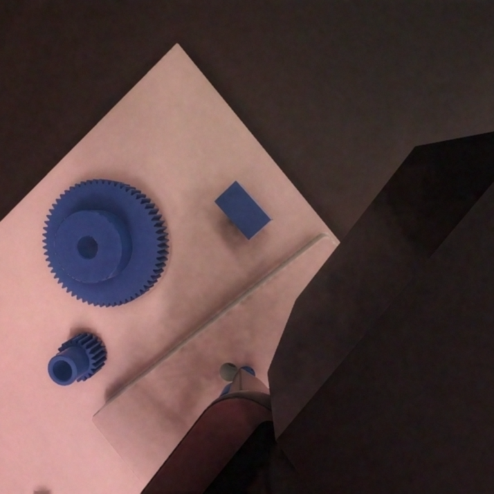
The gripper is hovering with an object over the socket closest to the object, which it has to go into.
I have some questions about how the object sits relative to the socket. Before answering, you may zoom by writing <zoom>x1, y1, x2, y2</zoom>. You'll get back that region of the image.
<zoom>190, 330, 290, 430</zoom>
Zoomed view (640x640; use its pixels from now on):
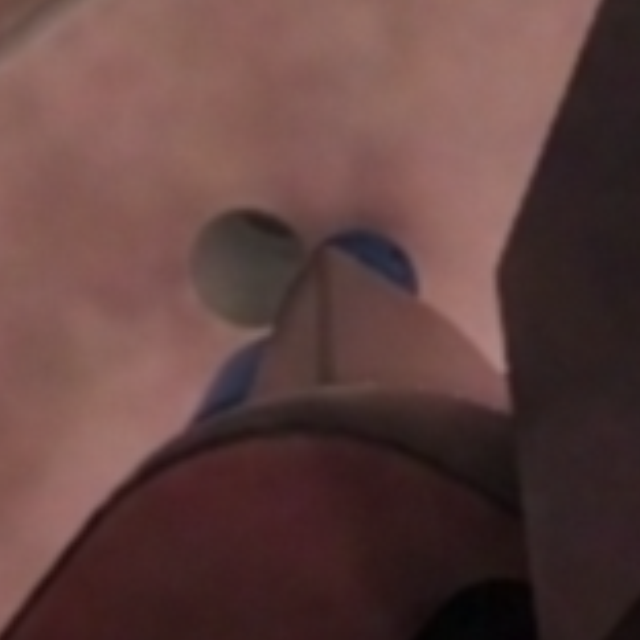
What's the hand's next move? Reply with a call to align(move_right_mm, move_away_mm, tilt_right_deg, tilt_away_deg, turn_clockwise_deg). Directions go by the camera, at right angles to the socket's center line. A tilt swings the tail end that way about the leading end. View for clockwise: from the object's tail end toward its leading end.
align(-8.0, 3.0, 3, 2, 0)
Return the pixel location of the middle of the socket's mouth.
[248, 270]
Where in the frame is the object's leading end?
[361, 284]
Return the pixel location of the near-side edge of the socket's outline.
[267, 214]
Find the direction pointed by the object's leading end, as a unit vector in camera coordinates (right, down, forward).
[0.17, -0.06, 0.98]
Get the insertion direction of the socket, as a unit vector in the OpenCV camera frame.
[0.14, -0.11, 0.98]
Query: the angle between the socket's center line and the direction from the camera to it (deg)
30°
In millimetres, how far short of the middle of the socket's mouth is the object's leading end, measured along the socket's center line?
1.7 mm
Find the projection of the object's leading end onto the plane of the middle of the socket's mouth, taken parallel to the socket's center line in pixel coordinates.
[364, 272]
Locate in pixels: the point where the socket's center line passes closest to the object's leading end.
[243, 281]
